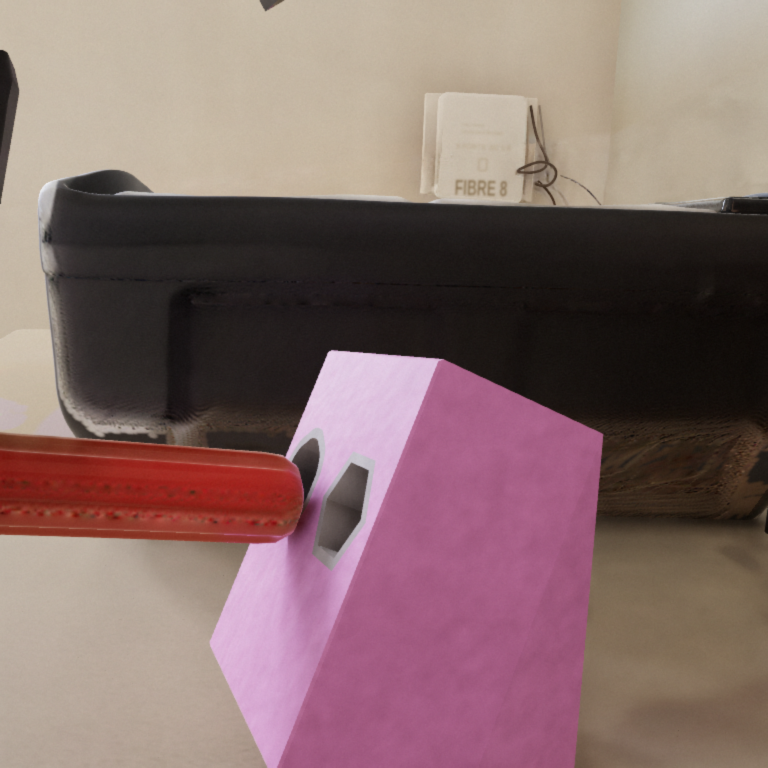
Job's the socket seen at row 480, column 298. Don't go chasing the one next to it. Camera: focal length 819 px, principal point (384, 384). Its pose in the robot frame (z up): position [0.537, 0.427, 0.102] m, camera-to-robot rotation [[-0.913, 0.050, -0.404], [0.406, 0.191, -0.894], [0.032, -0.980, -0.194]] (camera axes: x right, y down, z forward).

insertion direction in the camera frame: [0.85, 0.38, 0.36]
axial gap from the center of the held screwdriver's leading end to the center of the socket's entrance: 0.14 cm
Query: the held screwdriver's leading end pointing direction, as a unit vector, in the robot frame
[-0.99, 0.06, -0.14]
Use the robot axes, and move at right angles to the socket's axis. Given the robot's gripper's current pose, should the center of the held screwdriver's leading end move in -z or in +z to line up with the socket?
+z
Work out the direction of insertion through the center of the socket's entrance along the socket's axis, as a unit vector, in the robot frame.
[-0.91, 0.09, -0.41]
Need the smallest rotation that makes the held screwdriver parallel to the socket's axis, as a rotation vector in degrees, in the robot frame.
[-1, -16, -2]
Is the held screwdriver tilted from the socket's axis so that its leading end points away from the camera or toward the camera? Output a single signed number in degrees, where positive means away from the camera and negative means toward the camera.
-1
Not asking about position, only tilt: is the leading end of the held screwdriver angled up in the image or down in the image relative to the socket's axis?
up
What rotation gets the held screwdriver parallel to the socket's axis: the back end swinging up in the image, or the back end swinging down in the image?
up
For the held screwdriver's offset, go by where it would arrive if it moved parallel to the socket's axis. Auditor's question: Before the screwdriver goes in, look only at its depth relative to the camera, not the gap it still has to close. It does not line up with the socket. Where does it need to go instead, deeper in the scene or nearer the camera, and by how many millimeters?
Deeper in the scene, 10.2 mm
